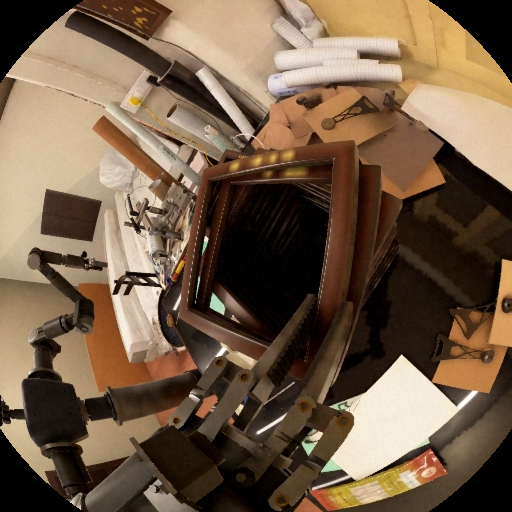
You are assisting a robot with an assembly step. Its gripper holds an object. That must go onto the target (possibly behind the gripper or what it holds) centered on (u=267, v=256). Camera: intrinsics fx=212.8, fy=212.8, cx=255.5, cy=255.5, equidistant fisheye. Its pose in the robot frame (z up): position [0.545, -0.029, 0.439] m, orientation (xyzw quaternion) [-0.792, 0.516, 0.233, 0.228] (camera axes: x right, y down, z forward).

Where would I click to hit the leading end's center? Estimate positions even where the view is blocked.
[255, 250]
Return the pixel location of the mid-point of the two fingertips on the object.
[329, 310]
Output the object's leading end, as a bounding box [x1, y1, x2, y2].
[188, 149, 358, 379]
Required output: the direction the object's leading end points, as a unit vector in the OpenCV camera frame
[0.61, 0.11, 0.79]
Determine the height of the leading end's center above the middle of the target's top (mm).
5.3 mm
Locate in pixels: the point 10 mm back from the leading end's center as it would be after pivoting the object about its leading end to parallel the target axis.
[248, 248]
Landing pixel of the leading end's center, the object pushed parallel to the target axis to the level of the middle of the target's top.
[258, 251]
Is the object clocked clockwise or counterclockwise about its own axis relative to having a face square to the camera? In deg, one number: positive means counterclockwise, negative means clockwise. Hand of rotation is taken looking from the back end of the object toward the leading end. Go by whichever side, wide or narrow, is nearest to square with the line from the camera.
5
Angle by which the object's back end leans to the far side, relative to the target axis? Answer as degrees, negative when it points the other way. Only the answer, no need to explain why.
0
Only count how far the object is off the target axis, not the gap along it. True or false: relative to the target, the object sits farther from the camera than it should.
True
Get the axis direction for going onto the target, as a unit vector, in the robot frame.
[0.00, 0.00, -1.00]
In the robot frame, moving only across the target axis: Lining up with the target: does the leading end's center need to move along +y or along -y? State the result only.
-y
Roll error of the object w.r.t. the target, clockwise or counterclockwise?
Counterclockwise
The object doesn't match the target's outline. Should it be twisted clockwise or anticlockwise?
clockwise
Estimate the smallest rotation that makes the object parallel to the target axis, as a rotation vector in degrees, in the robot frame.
[0, 0, 0]
